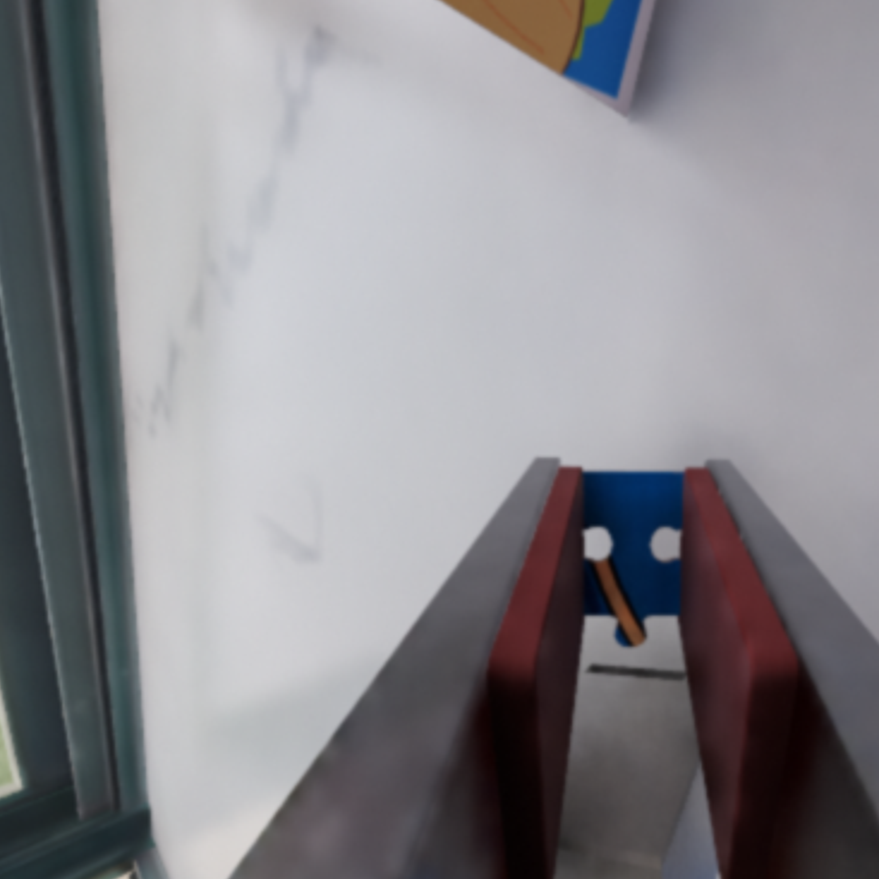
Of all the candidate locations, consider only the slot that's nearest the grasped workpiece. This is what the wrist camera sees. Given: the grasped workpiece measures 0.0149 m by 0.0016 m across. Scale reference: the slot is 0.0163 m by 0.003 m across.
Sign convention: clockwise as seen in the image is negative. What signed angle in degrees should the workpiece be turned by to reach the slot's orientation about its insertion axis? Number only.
-20.8
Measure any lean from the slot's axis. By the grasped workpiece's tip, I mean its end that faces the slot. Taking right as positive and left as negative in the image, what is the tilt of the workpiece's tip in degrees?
-4.5°
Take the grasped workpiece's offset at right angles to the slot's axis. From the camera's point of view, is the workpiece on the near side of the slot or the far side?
The near side.
